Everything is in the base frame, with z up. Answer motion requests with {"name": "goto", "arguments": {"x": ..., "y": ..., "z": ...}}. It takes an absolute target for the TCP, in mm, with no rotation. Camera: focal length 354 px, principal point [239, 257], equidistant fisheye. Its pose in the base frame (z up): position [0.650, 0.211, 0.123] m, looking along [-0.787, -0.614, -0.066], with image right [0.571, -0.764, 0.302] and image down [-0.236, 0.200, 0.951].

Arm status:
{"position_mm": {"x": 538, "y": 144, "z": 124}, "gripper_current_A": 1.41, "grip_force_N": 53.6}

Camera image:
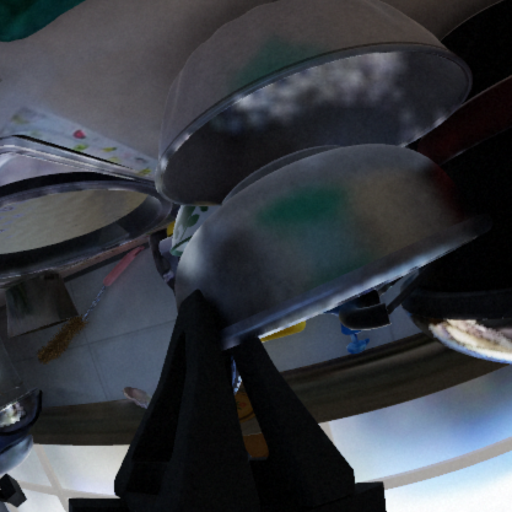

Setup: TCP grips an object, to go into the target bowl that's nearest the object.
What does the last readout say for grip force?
53.6 N
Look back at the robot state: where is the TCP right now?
{"x": 538, "y": 144, "z": 124}
